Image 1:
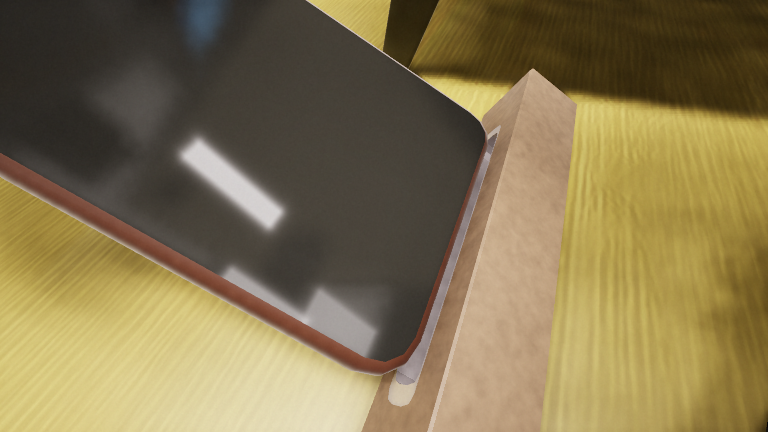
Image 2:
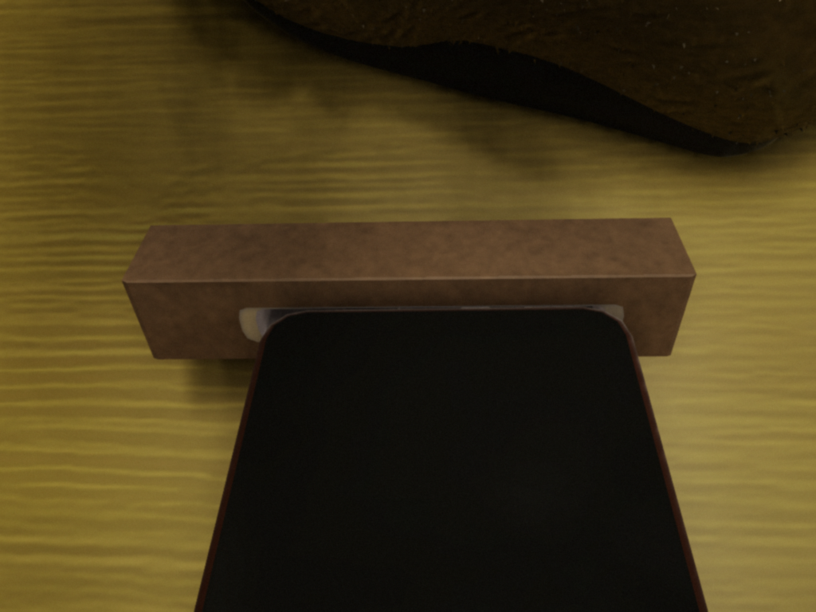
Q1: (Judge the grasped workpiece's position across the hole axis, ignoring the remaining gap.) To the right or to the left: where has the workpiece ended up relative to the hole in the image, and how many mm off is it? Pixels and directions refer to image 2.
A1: To the right, 3.0 mm

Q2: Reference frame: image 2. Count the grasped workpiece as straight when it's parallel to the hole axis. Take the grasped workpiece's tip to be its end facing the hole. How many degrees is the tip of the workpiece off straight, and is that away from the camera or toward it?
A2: 3°, toward the camera

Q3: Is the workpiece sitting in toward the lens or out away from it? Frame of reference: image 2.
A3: in
